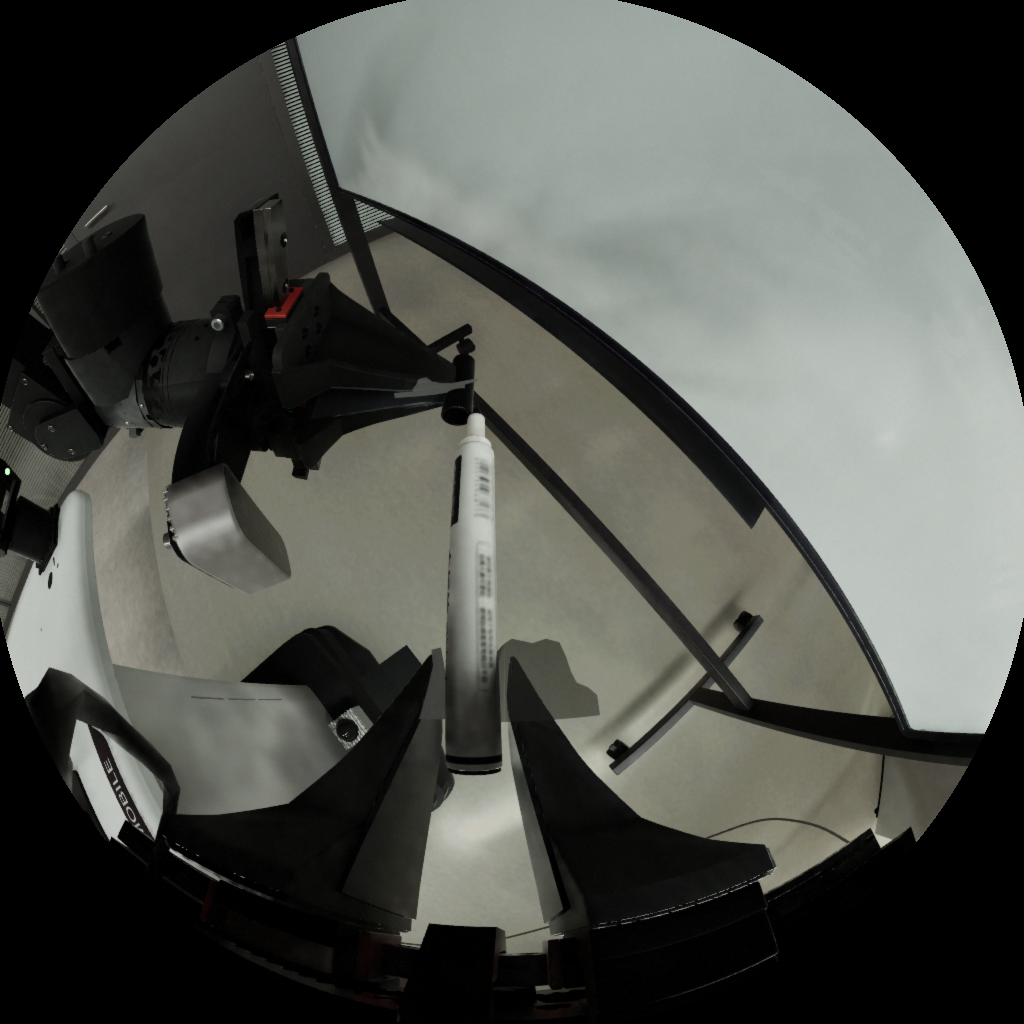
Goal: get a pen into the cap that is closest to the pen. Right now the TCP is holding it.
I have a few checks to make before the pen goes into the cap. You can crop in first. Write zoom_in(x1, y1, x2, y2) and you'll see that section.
zoom_in(420, 350, 540, 470)
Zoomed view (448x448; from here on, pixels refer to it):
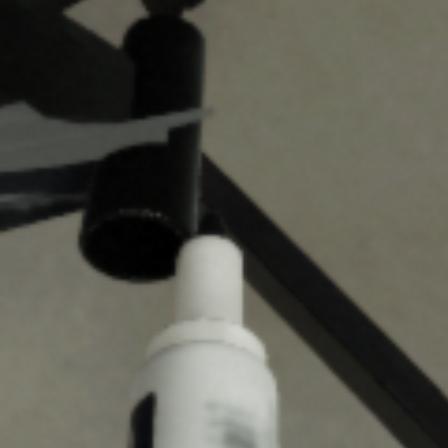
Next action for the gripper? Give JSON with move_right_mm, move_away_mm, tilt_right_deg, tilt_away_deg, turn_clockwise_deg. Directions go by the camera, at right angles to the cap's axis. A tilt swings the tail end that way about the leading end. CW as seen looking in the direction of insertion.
{"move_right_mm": -8.4, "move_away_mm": 8.4, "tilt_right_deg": -1, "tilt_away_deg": 8, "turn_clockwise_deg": 0}
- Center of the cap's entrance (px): (136, 248)
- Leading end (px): (211, 212)
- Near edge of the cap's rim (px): (138, 218)
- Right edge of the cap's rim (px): (184, 253)
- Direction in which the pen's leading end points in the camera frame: [-0.04, -0.86, 0.51]
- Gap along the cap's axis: 0 mm
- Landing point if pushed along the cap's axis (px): (211, 211)
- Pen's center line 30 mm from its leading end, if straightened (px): (193, 433)
